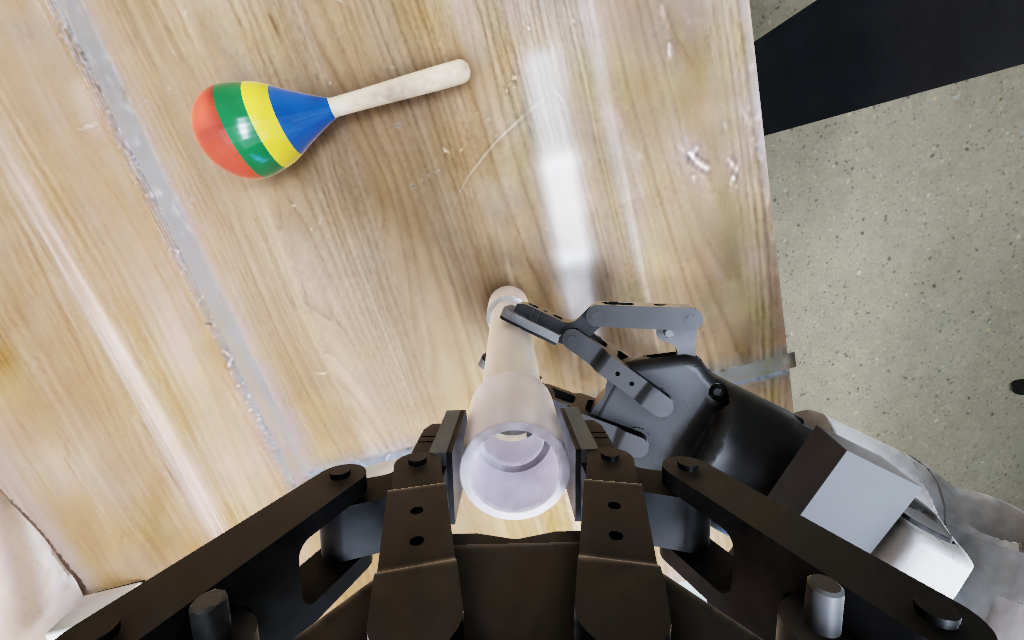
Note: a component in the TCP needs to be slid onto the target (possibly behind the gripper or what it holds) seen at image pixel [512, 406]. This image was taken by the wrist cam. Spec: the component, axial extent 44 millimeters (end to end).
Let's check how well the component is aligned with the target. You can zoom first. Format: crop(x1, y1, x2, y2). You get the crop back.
crop(410, 300, 610, 500)
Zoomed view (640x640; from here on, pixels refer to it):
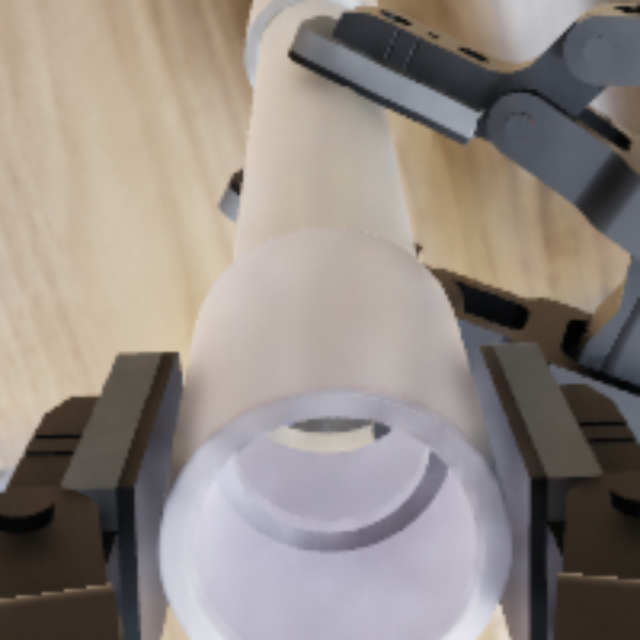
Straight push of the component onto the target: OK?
Yes. It's lined up and straight, so slide it straight on.
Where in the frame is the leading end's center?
(326, 351)
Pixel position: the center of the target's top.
(327, 342)
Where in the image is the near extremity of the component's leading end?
(322, 225)
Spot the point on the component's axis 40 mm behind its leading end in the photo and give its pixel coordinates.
(334, 530)
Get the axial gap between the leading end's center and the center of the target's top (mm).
2.3 mm
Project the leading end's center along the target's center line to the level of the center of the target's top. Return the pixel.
(326, 342)
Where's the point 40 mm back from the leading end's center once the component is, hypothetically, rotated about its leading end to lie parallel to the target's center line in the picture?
(332, 541)
